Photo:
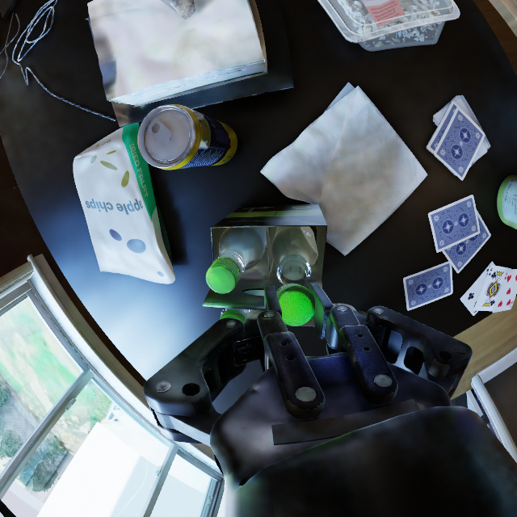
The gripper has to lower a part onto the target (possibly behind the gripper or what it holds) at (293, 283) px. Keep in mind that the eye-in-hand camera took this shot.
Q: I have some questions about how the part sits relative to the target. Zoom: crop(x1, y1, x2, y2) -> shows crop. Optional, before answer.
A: crop(240, 240, 340, 340)
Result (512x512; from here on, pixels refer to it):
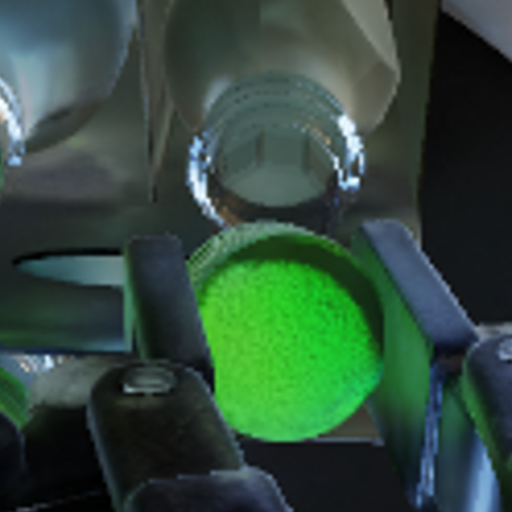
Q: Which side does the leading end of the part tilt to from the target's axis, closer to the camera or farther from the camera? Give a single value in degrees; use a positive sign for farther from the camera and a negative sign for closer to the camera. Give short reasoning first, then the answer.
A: Leading end at (264, 319)
10 mm back along its center line: (278, 330)
If it were straight, that would be at (261, 361)
The difference has a component of 27.0 px closer to the camera
At about 6.78 px/mm, that's 27.0 / 6.78 = 4.0 mm
Its back end leans asin(4.0 / 10) = 24° that way, so its leading end points farther from the camera
Final answer: 24
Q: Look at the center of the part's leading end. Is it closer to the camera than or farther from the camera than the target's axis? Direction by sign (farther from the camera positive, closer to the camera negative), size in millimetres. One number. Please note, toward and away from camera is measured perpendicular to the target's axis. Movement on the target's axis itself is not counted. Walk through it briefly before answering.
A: Leading end at (264, 319), target at (272, 222)
Gap along the axis ≈ 26.9 mm
Pushed straight on, it lands at (270, 225)
Its miss has a component of 3.2 px farther from the camera
Scale that way ≈ 5.96 px/mm
Offset = 3.2 / 5.96 = 0.5 mm
Final answer: 0.5
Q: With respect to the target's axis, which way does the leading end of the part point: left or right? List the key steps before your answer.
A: Leading end at (264, 319)
10 mm back along its center line: (278, 330)
If it were straight, that would be at (261, 361)
The difference has a component of 14.8 px right
At about 8.05 px/mm, that's 14.8 / 8.05 = 1.8 mm
Its back end leans asin(1.8 / 10) = 10° that way, so its leading end points left
Final answer: left
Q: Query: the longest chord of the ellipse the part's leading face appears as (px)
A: 197 px
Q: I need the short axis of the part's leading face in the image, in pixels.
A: 189 px
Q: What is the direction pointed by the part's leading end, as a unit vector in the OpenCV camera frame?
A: [-0.05, 0.03, 1.00]
